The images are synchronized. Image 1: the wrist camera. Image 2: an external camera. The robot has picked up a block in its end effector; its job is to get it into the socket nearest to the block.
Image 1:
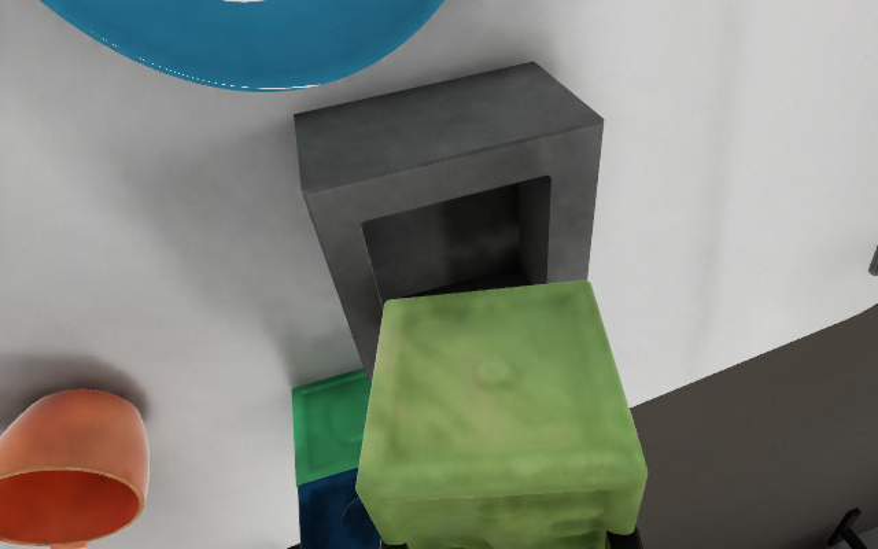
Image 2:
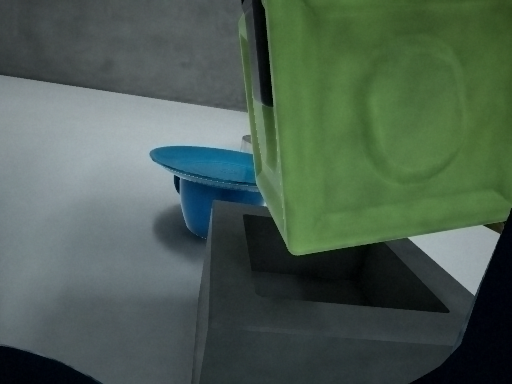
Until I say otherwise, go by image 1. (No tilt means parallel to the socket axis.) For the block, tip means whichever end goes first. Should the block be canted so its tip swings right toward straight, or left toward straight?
Left
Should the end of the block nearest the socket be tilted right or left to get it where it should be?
left
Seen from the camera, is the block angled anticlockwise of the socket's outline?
Yes
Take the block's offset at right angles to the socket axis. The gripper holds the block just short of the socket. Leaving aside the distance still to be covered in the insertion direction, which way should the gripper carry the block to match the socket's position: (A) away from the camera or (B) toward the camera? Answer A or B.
B
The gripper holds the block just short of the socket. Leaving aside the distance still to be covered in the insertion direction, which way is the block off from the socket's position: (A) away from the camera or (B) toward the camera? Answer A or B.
A
